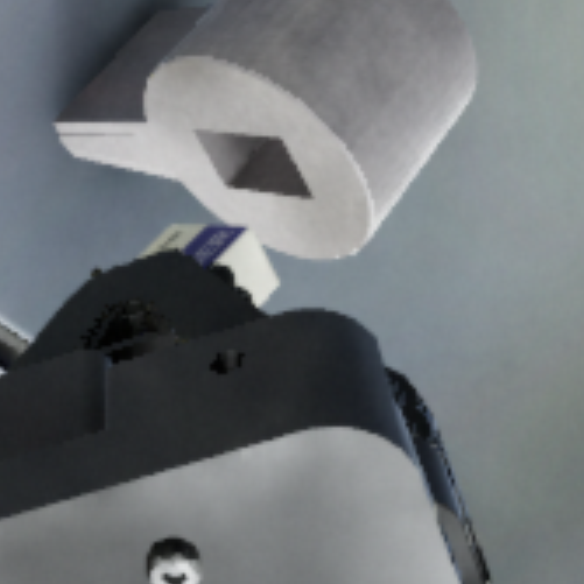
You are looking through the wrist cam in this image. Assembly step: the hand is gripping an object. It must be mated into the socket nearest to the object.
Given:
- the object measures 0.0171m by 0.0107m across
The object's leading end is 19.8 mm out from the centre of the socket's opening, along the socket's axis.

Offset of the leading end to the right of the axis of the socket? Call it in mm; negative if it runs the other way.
5.4
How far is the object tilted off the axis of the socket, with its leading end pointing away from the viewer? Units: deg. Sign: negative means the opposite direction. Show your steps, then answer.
If it were straight, the object would be seen about 63° from end-on
It's seen about 57° from end-on
Its back end leans 63 - 57 = 6° toward the viewer, so its leading end points away from the viewer
Answer: 6
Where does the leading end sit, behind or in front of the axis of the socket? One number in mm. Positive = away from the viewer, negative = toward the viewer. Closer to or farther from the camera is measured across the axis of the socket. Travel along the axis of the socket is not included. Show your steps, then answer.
Leading end at [225, 252], socket at [252, 163]
Gap along the axis ≈ 19.8 mm
Pushed straight in, it lands at [295, 164]
Its miss has a component of 26.6 px toward the viewer
Scale that way ≈ 3.27 px/mm
Offset = 26.6 / 3.27 = 8.1 mm
Answer: -8.1
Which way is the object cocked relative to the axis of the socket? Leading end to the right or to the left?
right
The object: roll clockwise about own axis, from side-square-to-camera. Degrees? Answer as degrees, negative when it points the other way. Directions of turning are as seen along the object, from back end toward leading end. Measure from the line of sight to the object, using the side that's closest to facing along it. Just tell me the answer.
31
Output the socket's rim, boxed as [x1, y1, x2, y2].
[192, 129, 314, 199]
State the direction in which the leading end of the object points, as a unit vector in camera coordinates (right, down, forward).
[0.63, -0.54, 0.55]
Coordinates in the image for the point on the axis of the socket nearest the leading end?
[182, 248]
